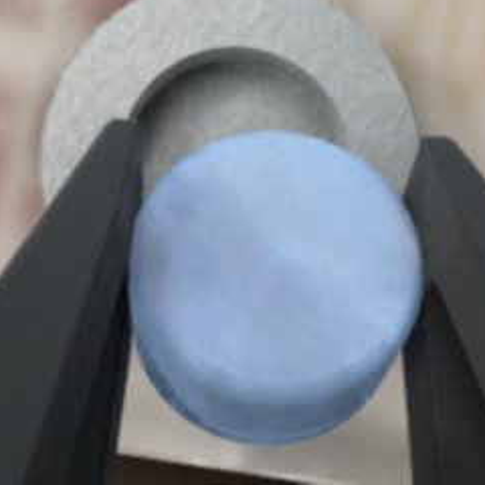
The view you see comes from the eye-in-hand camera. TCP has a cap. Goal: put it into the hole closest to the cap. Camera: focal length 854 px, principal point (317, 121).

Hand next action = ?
Swing the cap's top 25° toward the bottom of the picture, pivoting on its bottom. Move the cap 2.3 mm left and 21.5 mm toward the top of the picture. Then push it straight in.
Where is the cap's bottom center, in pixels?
(267, 310)
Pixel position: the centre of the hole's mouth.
(236, 158)
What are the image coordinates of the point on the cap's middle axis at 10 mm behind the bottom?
(274, 274)
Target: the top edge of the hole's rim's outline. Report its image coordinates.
(238, 46)
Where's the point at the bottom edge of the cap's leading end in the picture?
(271, 447)
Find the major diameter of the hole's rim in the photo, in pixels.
230 px
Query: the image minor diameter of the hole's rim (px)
227 px
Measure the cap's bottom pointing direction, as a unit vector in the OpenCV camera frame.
[-0.13, 0.56, 0.82]
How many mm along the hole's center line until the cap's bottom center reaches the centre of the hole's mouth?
Unclear from nearly end-on: roughly 29 to 44 mm. A side view would settle it.
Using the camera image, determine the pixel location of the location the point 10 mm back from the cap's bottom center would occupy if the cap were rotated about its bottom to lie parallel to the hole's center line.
(274, 315)
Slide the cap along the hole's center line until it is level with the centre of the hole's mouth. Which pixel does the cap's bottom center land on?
(249, 298)
